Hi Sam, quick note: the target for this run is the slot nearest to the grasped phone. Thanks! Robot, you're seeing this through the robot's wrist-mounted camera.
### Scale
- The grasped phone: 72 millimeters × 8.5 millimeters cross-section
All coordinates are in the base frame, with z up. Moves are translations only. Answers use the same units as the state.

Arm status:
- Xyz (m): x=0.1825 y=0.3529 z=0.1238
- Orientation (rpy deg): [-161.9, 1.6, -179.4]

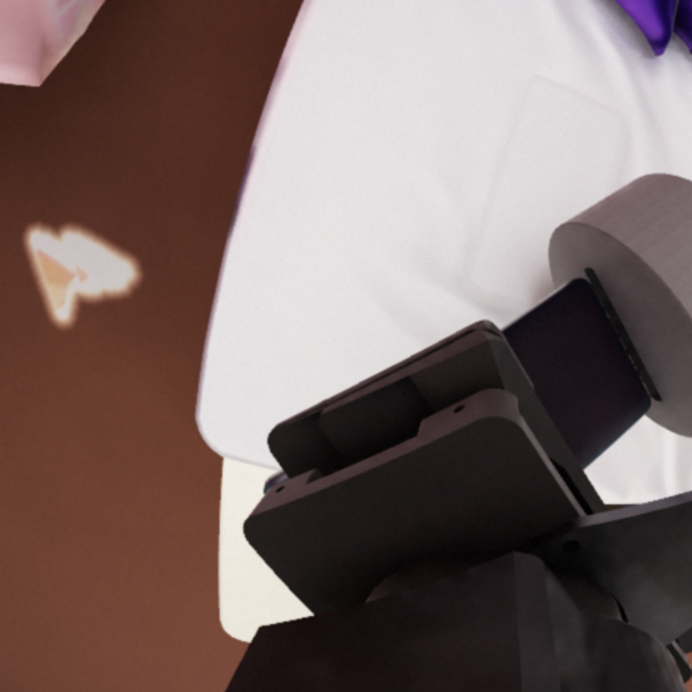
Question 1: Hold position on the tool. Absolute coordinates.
x=0.1825 y=0.3529 z=0.1238
